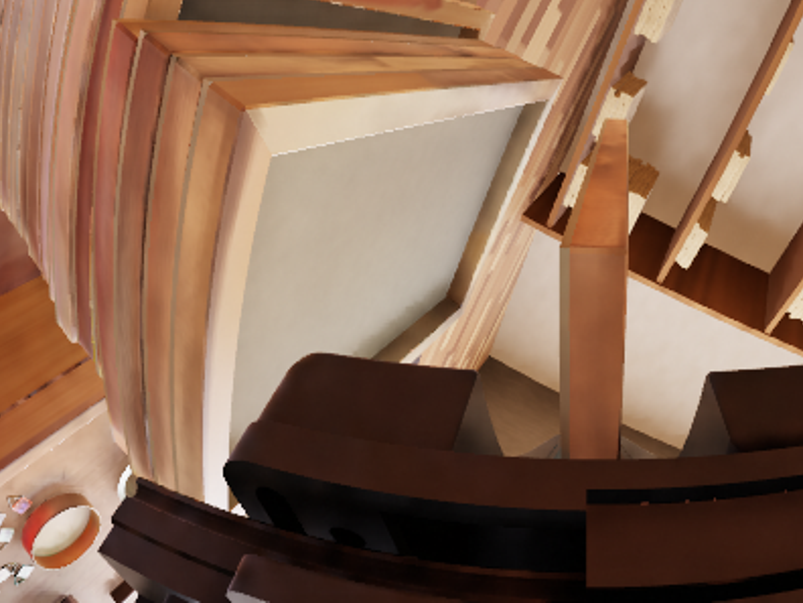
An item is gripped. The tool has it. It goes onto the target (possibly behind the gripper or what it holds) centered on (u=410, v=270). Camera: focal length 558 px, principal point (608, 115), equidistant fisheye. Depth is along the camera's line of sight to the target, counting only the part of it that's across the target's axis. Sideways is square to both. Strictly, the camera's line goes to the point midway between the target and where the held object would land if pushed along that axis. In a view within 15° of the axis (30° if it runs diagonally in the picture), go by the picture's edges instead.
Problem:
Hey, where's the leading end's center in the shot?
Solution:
(589, 335)
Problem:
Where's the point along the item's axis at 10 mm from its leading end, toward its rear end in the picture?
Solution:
(613, 336)
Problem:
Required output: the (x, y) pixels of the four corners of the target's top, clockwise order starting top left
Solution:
(236, 106), (564, 77), (464, 313), (207, 548)
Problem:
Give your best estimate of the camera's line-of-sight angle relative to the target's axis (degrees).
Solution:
72 degrees
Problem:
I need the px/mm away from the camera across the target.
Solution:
0.8
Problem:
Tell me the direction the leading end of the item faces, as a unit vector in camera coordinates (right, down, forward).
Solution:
[-1.00, -0.03, 0.03]
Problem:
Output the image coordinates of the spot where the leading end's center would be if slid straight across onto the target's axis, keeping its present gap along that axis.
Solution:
(575, 363)
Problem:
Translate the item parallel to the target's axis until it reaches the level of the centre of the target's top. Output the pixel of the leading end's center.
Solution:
(440, 252)
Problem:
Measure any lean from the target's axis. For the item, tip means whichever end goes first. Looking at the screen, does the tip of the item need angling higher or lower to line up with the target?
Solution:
Higher
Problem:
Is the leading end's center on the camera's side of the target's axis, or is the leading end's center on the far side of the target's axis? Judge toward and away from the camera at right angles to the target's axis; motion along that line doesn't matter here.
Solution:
far side
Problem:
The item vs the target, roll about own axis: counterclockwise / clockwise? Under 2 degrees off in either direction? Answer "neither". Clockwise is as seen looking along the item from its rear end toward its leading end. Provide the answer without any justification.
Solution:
neither
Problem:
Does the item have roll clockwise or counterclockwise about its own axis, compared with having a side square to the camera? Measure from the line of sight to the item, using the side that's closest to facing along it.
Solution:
counterclockwise
